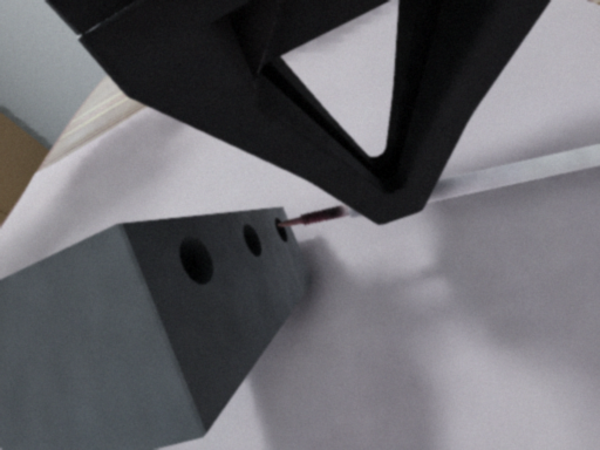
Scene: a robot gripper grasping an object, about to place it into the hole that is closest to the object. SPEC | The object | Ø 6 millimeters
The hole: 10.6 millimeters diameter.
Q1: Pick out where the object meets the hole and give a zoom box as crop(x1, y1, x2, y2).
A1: crop(200, 120, 370, 290)
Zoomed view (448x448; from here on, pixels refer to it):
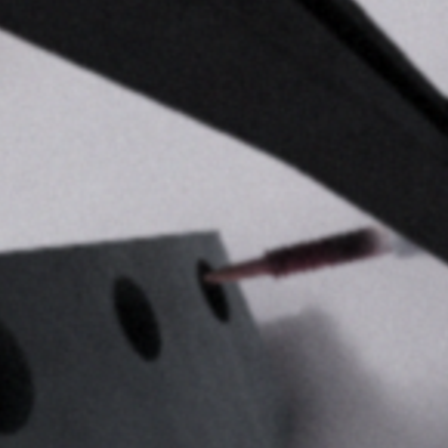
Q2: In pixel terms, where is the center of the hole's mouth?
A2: [137, 318]
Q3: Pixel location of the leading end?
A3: [203, 279]
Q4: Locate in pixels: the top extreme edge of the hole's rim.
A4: [120, 275]
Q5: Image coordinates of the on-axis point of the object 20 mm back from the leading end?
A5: [368, 243]
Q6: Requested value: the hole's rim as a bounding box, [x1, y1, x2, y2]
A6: [113, 274, 161, 362]
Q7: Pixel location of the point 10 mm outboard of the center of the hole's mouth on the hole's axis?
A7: [215, 286]
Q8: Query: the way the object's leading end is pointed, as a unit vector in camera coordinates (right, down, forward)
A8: [-0.97, 0.21, 0.09]
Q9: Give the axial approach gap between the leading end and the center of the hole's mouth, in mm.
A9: 7.1 mm
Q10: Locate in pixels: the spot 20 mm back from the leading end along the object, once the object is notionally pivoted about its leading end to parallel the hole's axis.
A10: [358, 215]
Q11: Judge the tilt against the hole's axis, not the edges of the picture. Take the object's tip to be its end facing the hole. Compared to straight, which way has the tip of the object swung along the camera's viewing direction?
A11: Toward the camera
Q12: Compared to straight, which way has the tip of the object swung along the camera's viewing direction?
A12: Toward the camera
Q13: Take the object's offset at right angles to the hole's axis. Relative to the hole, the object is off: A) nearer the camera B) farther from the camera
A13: B
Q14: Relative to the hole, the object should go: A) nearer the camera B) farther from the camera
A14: A
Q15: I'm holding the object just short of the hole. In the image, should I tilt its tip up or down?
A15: Down
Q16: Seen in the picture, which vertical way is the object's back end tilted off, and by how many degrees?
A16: Down, 10°
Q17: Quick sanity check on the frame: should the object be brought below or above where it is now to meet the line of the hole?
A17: Below
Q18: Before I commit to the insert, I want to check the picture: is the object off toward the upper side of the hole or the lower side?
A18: It's off toward the upper side in the picture.
